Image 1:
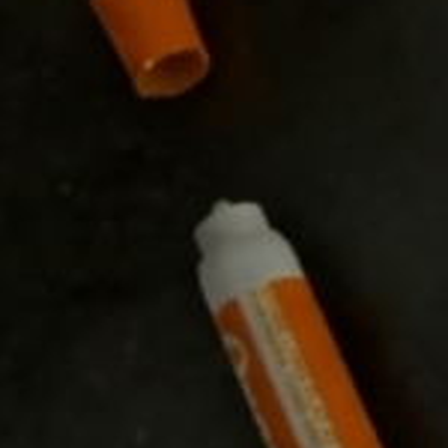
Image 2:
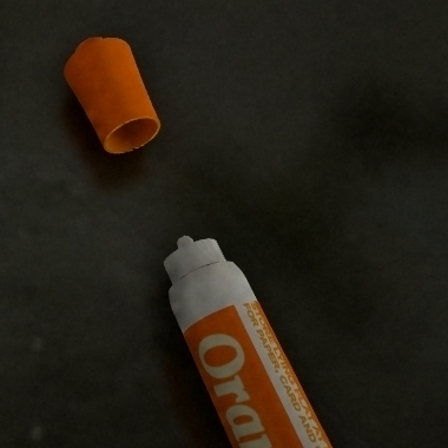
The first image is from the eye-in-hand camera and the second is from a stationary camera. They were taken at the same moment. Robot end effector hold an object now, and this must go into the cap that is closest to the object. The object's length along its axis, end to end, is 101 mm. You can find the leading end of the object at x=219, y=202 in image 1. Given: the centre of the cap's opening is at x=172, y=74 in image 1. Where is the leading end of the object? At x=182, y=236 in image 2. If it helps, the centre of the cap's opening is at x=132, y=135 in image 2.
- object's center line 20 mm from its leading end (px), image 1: x=262, y=302
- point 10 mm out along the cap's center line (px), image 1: x=190, y=115
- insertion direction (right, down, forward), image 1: [-0.40, -0.90, 0.18]
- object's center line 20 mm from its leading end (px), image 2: x=221, y=320
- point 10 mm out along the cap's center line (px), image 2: x=148, y=169
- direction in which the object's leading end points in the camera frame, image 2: [-0.35, -0.82, 0.46]
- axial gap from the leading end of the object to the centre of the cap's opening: 2.9 cm
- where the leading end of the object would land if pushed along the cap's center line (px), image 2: x=131, y=130
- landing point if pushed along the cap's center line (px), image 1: x=162, y=72
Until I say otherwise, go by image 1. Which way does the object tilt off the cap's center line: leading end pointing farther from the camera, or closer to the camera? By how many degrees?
0°
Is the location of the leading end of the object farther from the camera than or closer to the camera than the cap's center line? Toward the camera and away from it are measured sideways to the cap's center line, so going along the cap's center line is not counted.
closer
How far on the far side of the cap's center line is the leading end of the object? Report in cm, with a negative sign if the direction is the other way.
-0.2
